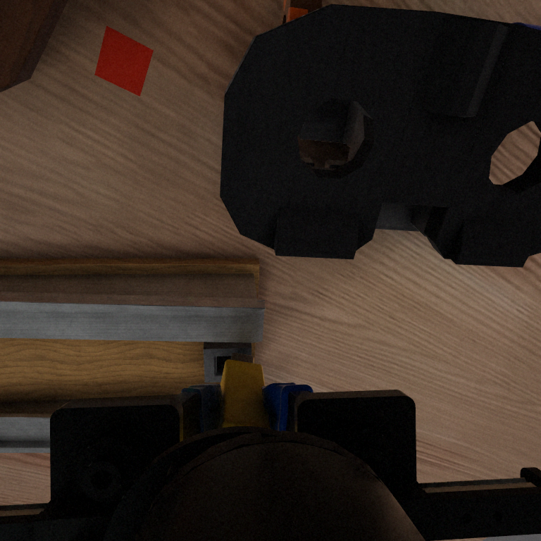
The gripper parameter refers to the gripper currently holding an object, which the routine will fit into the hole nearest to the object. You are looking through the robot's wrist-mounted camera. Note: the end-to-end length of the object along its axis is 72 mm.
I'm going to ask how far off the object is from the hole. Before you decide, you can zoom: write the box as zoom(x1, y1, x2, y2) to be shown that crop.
zoom(150, 310, 300, 460)
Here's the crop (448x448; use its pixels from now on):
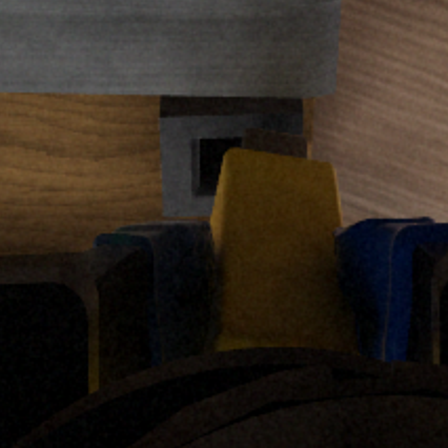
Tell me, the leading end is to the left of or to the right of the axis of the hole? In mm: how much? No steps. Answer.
7.5 mm right
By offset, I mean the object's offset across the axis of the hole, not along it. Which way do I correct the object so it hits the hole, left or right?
left
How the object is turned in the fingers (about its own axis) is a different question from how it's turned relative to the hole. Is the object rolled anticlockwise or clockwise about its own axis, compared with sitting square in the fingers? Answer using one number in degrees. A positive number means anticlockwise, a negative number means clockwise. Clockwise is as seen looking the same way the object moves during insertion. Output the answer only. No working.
-12
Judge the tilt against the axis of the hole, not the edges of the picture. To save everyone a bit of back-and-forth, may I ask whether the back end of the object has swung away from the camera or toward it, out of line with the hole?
Toward
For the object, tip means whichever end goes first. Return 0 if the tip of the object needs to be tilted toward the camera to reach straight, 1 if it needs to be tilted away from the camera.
0
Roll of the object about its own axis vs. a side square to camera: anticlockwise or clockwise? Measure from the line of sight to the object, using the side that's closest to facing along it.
clockwise
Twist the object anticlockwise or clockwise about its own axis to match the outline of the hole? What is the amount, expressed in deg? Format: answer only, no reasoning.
11° anticlockwise
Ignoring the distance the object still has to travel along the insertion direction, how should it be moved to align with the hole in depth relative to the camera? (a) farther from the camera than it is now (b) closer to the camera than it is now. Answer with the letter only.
a
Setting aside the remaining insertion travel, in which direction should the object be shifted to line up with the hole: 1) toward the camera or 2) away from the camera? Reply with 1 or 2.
2
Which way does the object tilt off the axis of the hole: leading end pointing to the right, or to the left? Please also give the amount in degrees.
1° right
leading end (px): x=269, y=153
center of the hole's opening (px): x=231, y=166
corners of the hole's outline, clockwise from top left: x=193, y=140, x=270, y=138, x=268, y=192, x=194, y=195
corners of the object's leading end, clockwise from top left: x=247, y=123, x=302, y=132, x=291, y=182, x=236, y=174
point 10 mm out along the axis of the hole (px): x=232, y=205
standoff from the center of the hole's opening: 4.3 mm
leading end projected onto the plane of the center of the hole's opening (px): x=268, y=137
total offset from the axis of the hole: 10.5 mm
